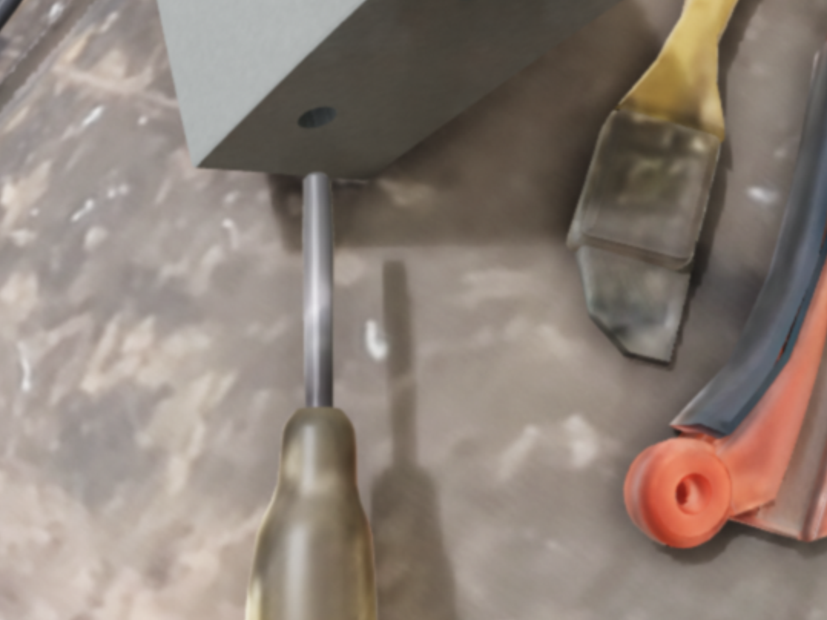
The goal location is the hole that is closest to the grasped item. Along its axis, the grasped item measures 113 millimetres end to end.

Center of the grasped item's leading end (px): [317, 175]
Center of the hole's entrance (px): [317, 117]
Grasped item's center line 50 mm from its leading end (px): [323, 494]
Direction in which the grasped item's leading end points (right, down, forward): [-0.03, -0.97, 0.26]
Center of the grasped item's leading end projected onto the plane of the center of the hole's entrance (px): [305, 135]
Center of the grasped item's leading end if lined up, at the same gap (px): [329, 159]
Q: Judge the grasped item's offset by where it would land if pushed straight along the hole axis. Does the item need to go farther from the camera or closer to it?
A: Closer to the camera, by 4.7 mm.
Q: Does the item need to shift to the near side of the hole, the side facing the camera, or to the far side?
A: near
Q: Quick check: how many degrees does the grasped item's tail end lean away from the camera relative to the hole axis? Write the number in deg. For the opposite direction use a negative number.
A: -3
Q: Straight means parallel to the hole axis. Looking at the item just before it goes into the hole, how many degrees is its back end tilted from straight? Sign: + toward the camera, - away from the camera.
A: +3°
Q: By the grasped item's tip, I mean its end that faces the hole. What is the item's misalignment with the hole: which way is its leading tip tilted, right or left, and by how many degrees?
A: Right, 14 degrees
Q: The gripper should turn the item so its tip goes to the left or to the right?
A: So the tip goes to the left.
